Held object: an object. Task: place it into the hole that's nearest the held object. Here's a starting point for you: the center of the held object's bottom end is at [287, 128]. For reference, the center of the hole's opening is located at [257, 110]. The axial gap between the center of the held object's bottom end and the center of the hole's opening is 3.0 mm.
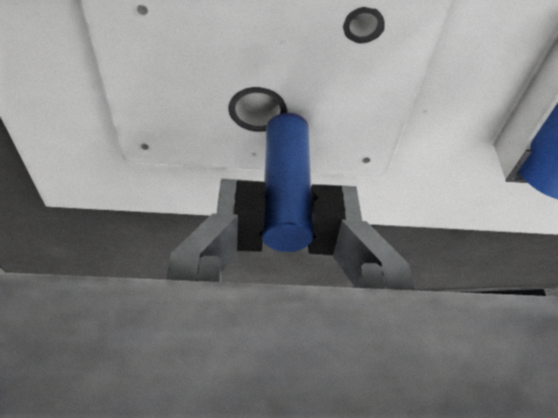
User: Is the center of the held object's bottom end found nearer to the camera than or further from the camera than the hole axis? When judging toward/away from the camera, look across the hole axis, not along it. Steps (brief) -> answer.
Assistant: Leading end at [287, 128], hole at [257, 110]
Gap along the axis ≈ 3.0 mm
Pushed straight in, it lands at [287, 122]
Its miss has a component of 11.0 px further from the camera
Scale that way ≈ 1.99 px/mm
Offset = 11.0 / 1.99 = 5.5 mm
Answer: Further
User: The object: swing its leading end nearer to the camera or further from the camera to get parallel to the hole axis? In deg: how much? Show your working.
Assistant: If it were straight, the object would be seen about 44° from end-on
It's seen about 43° from end-on
Its back end leans 44 - 43 = 1° nearer to the camera, so its leading end points further from the camera
Answer: 1 deg nearer
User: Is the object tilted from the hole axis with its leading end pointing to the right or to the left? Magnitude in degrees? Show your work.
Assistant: Leading end at [287, 128]
50 mm back along its center line: [287, 237]
If it were straight, that would be at [286, 239]
The difference has a component of 0.6 px to the right
At about 3.17 px/mm, that's 0.6 / 3.17 = 0.2 mm
Its back end leans asin(0.2 / 50) = 0° that way
Answer: 0 deg
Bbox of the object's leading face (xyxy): [266, 111, 309, 143]
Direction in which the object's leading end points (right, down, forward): [0.01, -0.79, 0.62]
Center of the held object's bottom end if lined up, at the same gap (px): [257, 116]
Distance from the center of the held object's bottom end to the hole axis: 12.6 mm
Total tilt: 1 deg
